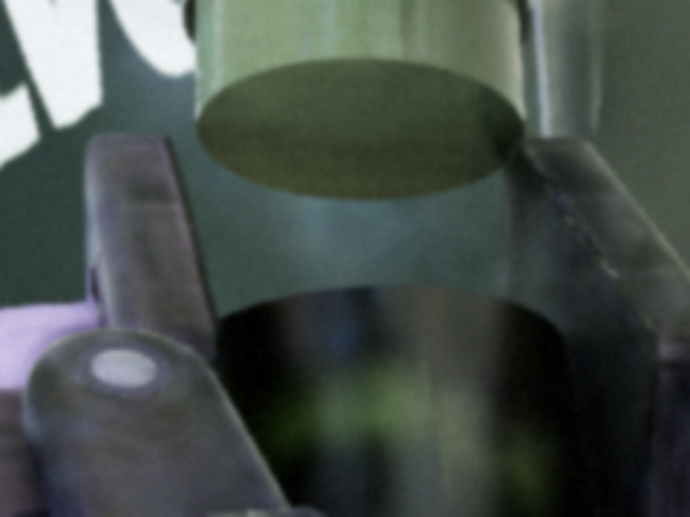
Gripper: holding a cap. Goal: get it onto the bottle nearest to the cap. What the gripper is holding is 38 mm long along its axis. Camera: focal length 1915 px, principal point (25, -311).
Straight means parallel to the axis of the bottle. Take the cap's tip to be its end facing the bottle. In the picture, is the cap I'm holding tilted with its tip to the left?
Yes
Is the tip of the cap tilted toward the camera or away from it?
away
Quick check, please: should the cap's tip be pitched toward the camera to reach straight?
Yes
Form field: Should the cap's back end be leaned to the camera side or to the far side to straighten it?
The back end should be leaned 2° to the far side.
